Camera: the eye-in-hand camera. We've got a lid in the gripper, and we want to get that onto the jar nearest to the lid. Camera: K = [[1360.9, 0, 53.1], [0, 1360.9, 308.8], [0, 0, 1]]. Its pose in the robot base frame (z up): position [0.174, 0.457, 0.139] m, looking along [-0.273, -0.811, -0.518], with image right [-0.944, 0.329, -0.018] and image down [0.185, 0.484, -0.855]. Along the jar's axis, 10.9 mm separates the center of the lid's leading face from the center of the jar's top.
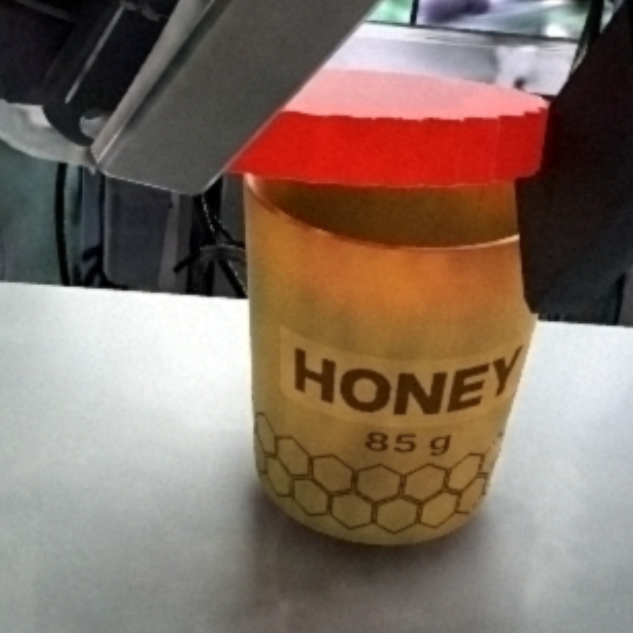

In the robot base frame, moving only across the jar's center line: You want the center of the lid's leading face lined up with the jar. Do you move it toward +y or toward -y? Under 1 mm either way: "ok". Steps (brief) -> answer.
Move to the right ≈ 9.0 mm, along [-0.84, 0.55, 0.00]
Move away from the viewer ≈ 17.6 mm, along [-0.55, -0.84, 0.00]
y: 9.0 × 0.55 + 17.6 × -0.84 = -9.8 mm
Final answer: -y
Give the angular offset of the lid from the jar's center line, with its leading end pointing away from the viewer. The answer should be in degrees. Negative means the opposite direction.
-15
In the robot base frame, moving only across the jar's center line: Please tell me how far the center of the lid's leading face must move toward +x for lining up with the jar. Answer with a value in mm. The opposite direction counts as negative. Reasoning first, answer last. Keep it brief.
Move to the right ≈ 9.0 mm, along [-0.84, 0.55, 0.00]
Move away from the viewer ≈ 17.6 mm, along [-0.55, -0.84, 0.00]
x: 9.0 × -0.84 + 17.6 × -0.55 = -17.2 mm
Final answer: -17.2
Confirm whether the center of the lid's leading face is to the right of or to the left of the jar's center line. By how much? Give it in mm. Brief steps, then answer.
Leading end at [337, 149], jar at [403, 174]
Gap along the axis ≈ 10.9 mm
Pushed straight on, it lands at [330, 224]
Its miss has a component of 67.4 px to the left
Scale that way ≈ 7.49 px/mm
Offset = 67.4 / 7.49 = 9.0 mm
Final answer: left, 9.0 mm
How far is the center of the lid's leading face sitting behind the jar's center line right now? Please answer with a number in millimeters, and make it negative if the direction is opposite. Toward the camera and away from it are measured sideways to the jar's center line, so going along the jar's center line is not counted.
-17.6
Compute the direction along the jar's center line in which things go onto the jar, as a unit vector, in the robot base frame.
[0.00, 0.00, -1.00]
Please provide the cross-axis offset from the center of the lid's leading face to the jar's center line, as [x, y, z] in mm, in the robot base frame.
[-17.2, -9.8, 0.0]
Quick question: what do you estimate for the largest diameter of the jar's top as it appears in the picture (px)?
331 px
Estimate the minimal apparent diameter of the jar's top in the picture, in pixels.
137 px
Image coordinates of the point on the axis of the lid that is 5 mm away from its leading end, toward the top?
[341, 110]
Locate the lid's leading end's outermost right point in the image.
[544, 164]
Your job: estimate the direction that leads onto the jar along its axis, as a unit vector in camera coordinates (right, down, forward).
[0.02, 0.86, 0.52]
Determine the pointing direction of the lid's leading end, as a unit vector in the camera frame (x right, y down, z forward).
[-0.03, 0.96, 0.28]
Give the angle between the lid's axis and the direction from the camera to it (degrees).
81°
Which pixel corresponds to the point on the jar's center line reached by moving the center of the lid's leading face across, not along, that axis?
[413, 102]
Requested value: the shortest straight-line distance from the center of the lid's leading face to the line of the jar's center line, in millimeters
19.7 mm
